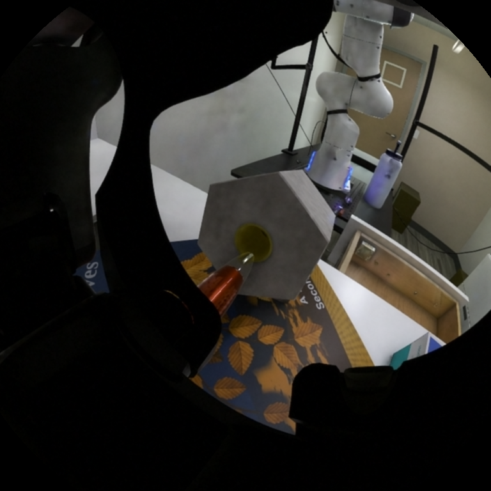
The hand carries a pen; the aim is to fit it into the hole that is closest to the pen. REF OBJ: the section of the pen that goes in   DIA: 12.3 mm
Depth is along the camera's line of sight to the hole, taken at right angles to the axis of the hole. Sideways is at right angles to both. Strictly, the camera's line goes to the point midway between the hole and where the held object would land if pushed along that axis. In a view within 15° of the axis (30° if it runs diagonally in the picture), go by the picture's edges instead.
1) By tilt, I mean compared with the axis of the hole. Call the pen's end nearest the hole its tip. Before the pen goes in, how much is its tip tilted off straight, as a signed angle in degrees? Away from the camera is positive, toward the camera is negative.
-7°
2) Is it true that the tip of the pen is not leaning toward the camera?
No
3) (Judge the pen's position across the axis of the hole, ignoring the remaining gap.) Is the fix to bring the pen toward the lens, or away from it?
Toward the lens, 4.5 mm.
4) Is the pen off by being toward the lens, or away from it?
Away from the lens, 4.5 mm.
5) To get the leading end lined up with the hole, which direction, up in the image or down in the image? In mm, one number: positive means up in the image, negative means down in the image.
3.2
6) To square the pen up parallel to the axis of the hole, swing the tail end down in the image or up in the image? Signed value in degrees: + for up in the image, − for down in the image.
4
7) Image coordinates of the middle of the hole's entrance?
[252, 243]
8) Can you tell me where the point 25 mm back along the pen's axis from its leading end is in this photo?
[216, 293]
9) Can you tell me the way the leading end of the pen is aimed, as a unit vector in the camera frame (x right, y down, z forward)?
[0.47, -0.47, 0.74]
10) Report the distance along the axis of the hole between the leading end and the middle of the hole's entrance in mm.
0.6 mm
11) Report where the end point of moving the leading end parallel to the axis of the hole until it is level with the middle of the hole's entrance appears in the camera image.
[251, 254]
